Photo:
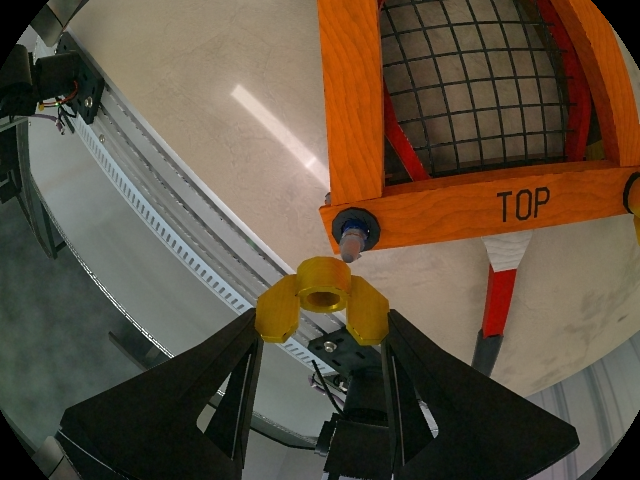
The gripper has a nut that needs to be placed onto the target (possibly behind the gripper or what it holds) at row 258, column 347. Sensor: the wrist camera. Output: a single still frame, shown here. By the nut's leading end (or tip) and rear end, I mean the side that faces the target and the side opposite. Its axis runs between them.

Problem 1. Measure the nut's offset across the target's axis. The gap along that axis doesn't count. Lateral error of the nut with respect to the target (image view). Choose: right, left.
Left
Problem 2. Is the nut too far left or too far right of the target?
left
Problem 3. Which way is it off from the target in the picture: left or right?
Left
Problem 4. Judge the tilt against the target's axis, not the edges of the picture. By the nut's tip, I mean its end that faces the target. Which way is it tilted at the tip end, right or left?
left
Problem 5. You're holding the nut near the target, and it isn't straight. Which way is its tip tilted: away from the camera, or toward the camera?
toward
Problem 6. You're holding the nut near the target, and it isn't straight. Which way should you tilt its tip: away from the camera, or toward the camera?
away
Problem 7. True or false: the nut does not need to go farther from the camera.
True
